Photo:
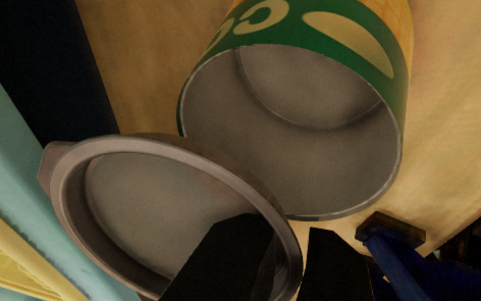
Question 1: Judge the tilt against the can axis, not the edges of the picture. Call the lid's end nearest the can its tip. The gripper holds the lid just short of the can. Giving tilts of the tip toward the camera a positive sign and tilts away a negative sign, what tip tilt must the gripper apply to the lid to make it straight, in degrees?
+10°
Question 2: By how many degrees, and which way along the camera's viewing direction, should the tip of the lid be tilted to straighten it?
10° toward the camera
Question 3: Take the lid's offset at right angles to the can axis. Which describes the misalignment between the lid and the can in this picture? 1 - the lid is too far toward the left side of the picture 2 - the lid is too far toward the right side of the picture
1
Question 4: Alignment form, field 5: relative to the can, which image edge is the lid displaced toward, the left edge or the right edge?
Left edge
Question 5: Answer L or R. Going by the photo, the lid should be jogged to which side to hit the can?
R
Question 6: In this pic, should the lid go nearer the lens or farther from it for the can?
Nearer
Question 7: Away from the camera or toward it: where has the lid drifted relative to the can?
Away from it
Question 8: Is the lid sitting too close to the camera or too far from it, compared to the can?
Too far
